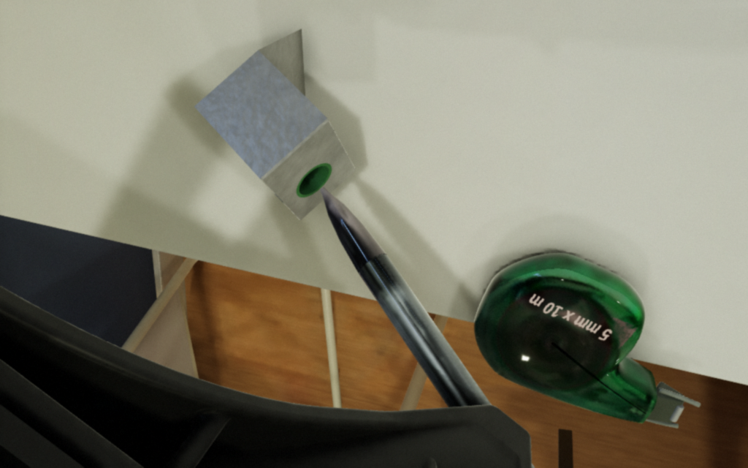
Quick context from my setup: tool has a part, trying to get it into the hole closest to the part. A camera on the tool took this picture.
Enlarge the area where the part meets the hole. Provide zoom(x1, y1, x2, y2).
zoom(280, 120, 460, 300)
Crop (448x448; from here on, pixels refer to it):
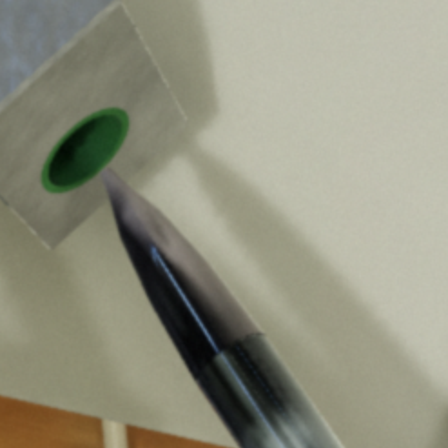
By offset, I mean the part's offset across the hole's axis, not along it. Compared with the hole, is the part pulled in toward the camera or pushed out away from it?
Pulled in
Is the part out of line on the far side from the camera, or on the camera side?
On the camera side, 3.8 mm.
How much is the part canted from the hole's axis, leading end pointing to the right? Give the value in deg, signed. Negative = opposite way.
8
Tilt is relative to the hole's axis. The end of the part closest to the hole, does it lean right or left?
It leans right.
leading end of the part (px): [105, 171]
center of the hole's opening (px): [85, 151]
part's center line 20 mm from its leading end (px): [200, 311]
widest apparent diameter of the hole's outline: 94 px
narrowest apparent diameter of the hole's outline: 43 px
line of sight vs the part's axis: 64 degrees
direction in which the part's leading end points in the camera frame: [-0.54, -0.77, 0.34]
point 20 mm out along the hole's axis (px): [197, 268]
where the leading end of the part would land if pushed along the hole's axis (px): [75, 139]
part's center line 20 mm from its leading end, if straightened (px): [221, 294]
